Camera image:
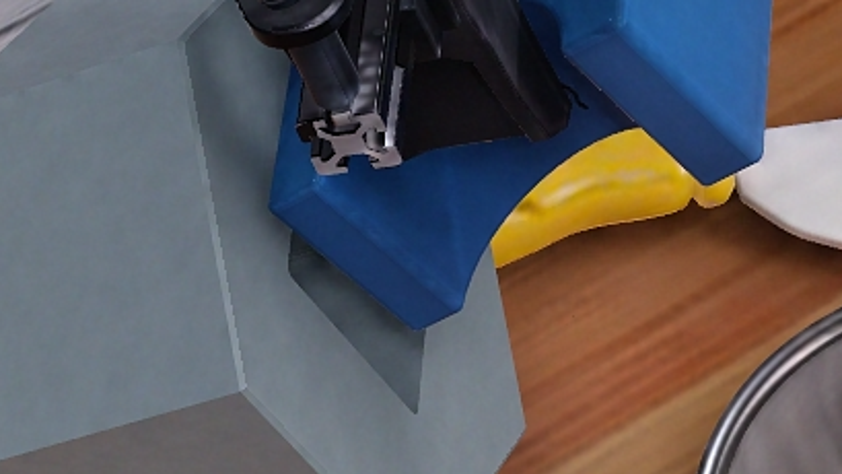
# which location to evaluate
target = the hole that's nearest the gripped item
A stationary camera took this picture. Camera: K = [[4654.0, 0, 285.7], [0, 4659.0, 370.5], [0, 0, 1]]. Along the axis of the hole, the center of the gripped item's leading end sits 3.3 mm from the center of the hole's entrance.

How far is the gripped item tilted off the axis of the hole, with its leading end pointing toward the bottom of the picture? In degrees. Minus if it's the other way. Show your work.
Leading end at (351, 191)
50 mm back along its center line: (643, 42)
If it were straight, that would be at (685, 89)
The difference has a component of 56.7 px toward the top of the picture
At about 7.83 px/mm, that's 56.7 / 7.83 = 7.2 mm
Its rear end leans asin(7.2 / 50) = 8° that way, so its leading end points toward the bottom of the picture
Answer: 8
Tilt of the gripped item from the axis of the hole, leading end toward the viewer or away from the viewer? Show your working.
If it were straight, the gripped item would be seen about 64° from end-on
It's seen about 56° from end-on
Its rear end leans 64 - 56 = 8° toward the viewer, so its leading end points away from the viewer
Answer: Away
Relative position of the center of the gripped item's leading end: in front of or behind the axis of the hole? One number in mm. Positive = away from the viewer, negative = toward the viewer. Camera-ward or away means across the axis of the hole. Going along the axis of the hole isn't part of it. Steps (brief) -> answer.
Leading end at (351, 191), hole at (363, 243)
Gap along the axis ≈ 3.3 mm
Pushed straight in, it lands at (330, 197)
Its miss has a component of 18.0 px toward the viewer
Scale that way ≈ 3.3 px/mm
Offset = 18.0 / 3.3 = 5.5 mm
Answer: -5.5
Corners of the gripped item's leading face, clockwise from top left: (290, 46), (436, 169), (413, 337), (262, 214)
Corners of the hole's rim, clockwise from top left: (309, 69), (436, 216), (417, 417), (285, 273)
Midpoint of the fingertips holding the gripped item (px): (504, 73)
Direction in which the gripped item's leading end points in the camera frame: [-0.73, 0.36, 0.58]
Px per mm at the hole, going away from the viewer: 3.3
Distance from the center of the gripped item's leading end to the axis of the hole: 9.0 mm
